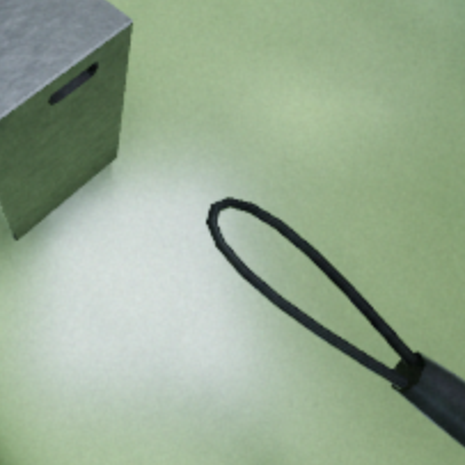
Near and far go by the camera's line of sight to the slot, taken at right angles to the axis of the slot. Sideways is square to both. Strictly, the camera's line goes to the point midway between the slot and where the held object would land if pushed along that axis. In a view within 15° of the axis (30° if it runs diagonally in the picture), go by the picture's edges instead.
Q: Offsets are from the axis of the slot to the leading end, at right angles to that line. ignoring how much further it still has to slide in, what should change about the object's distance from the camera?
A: make it farther
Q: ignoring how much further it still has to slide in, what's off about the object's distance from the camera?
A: it's too close
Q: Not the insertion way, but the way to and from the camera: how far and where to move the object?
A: 4.0 mm farther from the camera
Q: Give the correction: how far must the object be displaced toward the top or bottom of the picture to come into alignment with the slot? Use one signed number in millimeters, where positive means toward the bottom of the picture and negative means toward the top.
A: +0.6 mm
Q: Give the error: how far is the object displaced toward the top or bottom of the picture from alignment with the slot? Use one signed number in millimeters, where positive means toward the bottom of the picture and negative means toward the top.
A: -0.6 mm
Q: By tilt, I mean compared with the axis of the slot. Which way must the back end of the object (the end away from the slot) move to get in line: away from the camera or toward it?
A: Toward it
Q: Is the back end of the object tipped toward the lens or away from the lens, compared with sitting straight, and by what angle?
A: Away from the lens, 9°
